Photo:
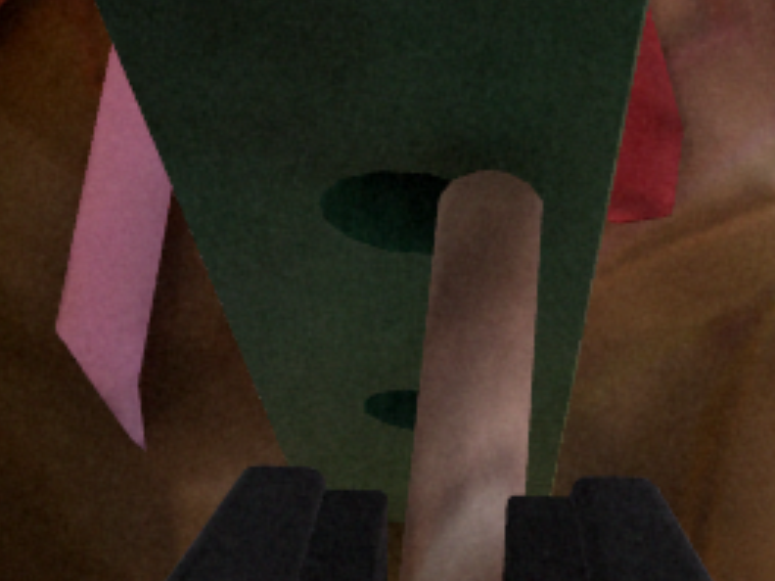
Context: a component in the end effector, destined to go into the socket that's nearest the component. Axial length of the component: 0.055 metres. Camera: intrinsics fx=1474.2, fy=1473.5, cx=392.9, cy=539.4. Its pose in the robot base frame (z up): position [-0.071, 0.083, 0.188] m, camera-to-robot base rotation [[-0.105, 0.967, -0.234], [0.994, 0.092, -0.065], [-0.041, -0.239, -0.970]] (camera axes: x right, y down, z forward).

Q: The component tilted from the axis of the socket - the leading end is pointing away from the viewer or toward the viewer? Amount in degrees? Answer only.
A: 15 deg away
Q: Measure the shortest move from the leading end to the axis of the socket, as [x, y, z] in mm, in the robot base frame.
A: [0.0, -6.0, -8.0]
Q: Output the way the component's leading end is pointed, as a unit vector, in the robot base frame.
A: [-0.96, -0.02, -0.27]
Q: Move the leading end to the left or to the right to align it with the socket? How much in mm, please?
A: 6 mm left
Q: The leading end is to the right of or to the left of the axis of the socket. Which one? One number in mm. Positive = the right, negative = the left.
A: 6
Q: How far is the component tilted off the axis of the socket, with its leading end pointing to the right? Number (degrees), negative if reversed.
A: 0
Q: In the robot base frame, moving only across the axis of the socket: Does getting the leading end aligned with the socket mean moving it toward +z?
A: no
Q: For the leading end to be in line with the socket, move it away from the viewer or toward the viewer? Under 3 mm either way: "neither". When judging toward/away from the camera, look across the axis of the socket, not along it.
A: away
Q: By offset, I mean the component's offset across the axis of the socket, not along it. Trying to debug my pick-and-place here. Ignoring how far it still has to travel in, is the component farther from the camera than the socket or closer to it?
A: Closer
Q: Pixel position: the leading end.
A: (491, 200)
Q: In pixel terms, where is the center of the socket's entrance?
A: (408, 215)
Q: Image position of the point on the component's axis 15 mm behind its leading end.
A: (475, 386)
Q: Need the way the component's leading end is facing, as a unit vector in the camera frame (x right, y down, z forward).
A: [0.09, -0.87, 0.49]
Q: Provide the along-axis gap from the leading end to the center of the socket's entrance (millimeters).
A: 2
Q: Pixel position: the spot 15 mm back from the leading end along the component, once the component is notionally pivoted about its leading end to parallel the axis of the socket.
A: (469, 415)
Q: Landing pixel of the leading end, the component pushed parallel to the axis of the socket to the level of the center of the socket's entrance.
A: (494, 167)
